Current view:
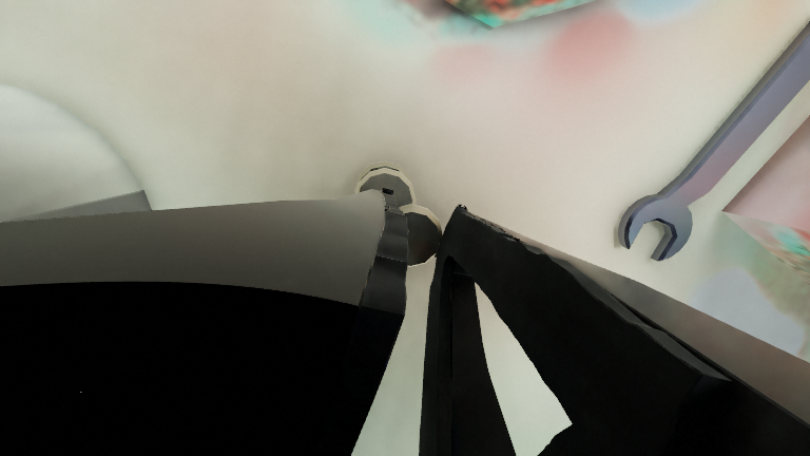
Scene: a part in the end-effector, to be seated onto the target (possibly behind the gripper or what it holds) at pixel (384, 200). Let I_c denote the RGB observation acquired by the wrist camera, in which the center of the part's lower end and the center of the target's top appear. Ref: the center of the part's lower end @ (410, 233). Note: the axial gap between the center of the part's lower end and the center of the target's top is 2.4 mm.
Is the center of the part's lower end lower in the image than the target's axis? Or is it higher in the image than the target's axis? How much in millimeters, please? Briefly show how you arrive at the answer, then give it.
Leading end at (410, 233), target at (384, 200)
Gap along the axis ≈ 2.4 mm
Pushed straight on, it lands at (409, 230)
Its miss has a component of 30.4 px down in the image
Scale that way ≈ 3.71 px/mm
Offset = 30.4 / 3.71 = 8.2 mm
Answer: 8.2 mm lower
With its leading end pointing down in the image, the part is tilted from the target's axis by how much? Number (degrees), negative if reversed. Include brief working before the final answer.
Leading end at (410, 233)
10 mm back along its center line: (412, 248)
If it were straight, that would be at (412, 245)
The difference has a component of 3.1 px down in the image
At about 4.1 px/mm, that's 3.1 / 4.1 = 0.8 mm
Its tail end leans asin(0.8 / 10) = 5° that way, so its leading end points up in the image
Answer: -5
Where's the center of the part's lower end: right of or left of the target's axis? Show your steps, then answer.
Leading end at (410, 233), target at (384, 200)
Gap along the axis ≈ 2.4 mm
Pushed straight on, it lands at (409, 230)
Its miss has a component of 24.5 px right
Scale that way ≈ 3.8 px/mm
Offset = 24.5 / 3.8 = 6.4 mm
Answer: right
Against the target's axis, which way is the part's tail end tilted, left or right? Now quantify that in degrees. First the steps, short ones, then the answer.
Leading end at (410, 233)
10 mm back along its center line: (412, 248)
If it were straight, that would be at (412, 245)
The difference has a component of 0.2 px right
At about 4.3 px/mm, that's 0.2 / 4.3 = 0.0 mm
Its tail end leans asin(0.0 / 10) = 0° that way
Answer: 0°
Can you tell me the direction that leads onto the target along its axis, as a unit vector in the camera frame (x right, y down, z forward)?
[-0.04, -0.26, 0.96]
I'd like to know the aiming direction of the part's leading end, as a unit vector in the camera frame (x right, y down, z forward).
[-0.04, -0.33, 0.94]
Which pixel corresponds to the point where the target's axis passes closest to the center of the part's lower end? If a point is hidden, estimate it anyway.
(384, 202)
